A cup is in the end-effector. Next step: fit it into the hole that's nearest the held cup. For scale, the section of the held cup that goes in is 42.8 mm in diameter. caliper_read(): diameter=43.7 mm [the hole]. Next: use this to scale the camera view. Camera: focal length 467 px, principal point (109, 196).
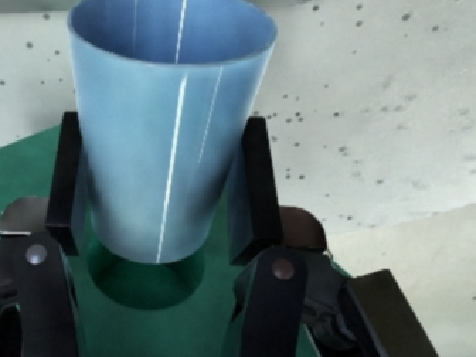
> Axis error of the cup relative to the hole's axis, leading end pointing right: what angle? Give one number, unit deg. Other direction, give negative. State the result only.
1

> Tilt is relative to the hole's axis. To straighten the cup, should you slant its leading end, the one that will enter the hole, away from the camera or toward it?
away

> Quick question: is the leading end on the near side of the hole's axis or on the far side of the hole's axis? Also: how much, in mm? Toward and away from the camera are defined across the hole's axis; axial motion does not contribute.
Near side, 3.1 mm

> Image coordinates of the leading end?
(149, 220)

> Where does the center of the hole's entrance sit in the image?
(145, 257)

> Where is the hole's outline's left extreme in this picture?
(87, 249)

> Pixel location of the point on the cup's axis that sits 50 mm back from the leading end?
(164, 81)

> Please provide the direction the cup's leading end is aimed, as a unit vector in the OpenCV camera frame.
[-0.01, 0.75, 0.67]

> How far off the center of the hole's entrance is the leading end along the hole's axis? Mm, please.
24.6 mm

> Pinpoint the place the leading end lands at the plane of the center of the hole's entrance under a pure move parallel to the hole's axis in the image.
(144, 264)
